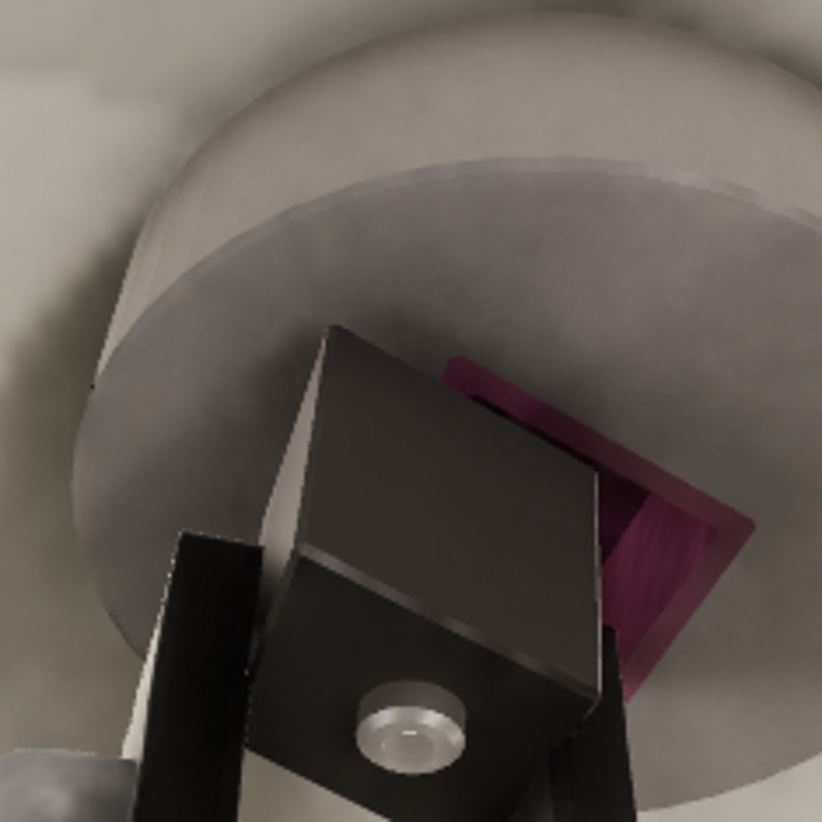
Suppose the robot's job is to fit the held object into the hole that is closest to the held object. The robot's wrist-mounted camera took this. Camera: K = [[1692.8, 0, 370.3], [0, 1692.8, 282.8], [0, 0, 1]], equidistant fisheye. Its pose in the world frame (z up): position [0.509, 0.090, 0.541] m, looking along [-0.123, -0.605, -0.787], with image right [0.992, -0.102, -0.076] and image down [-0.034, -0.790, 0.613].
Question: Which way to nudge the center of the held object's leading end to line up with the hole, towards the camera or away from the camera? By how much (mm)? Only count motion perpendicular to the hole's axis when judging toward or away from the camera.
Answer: Away, 12 mm

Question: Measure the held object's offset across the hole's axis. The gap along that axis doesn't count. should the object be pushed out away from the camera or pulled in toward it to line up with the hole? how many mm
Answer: pushed out away from the camera, 12 mm

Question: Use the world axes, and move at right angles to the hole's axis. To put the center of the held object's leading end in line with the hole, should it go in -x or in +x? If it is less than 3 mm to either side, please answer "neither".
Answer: +x

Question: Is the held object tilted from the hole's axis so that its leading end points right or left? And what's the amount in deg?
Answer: 0 degrees

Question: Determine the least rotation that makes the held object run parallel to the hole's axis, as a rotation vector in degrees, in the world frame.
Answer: [1, 0, 0]

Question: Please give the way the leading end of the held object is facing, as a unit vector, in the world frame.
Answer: [0.00, -0.01, -1.00]

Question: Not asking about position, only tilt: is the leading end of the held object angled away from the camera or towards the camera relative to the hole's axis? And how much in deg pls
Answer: Away, 1 degree

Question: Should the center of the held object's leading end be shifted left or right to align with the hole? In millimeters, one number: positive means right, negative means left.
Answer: 11

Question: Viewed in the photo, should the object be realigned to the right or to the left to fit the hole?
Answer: Right

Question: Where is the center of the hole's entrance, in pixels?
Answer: (541, 558)

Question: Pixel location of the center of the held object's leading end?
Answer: (418, 495)

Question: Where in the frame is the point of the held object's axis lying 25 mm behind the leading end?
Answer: (398, 726)

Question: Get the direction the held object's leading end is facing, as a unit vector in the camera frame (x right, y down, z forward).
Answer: [0.08, -0.60, 0.79]

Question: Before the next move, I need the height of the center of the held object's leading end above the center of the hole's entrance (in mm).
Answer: 4 mm

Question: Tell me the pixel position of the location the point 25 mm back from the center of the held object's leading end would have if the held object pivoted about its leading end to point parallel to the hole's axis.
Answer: (399, 729)

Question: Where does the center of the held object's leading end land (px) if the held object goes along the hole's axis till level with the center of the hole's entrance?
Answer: (420, 460)

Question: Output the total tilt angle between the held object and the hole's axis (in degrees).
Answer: 1 degree
